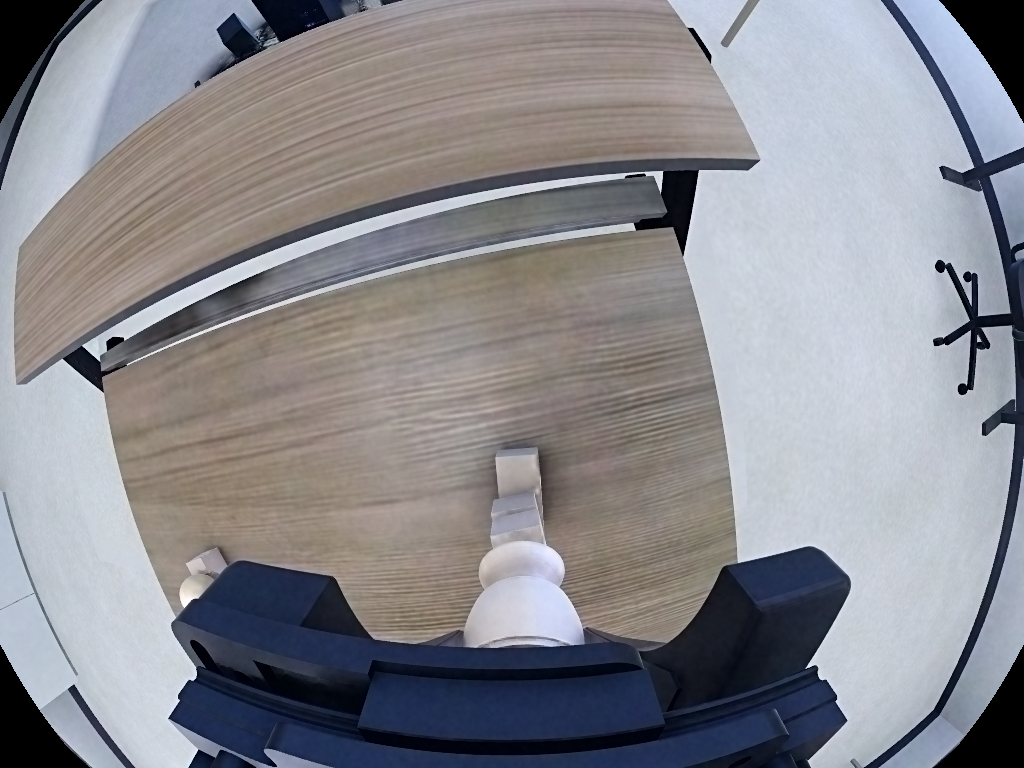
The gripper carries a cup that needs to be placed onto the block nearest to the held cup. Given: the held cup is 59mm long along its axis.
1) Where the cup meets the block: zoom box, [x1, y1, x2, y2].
[410, 430, 630, 650]
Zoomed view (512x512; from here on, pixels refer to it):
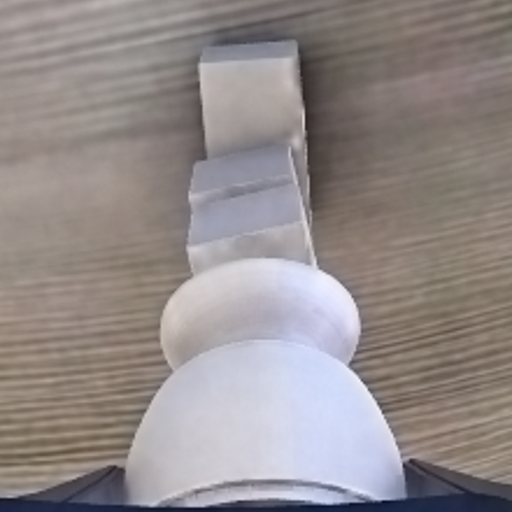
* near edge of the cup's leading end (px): [256, 255]

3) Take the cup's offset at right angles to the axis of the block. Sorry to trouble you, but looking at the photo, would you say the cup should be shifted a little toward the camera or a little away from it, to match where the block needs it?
away

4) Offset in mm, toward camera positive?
7.4 mm
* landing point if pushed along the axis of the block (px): [256, 262]

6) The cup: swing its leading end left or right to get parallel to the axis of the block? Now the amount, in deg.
1 degree left
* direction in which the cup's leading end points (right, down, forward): [0.00, -0.29, 0.96]
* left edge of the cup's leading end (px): [160, 332]
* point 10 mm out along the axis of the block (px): [258, 307]

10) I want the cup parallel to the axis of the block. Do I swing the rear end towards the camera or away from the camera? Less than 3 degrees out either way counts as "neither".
towards

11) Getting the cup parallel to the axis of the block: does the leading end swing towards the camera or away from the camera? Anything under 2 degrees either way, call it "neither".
away
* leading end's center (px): [260, 329]
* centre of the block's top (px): [257, 289]
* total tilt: 15 degrees
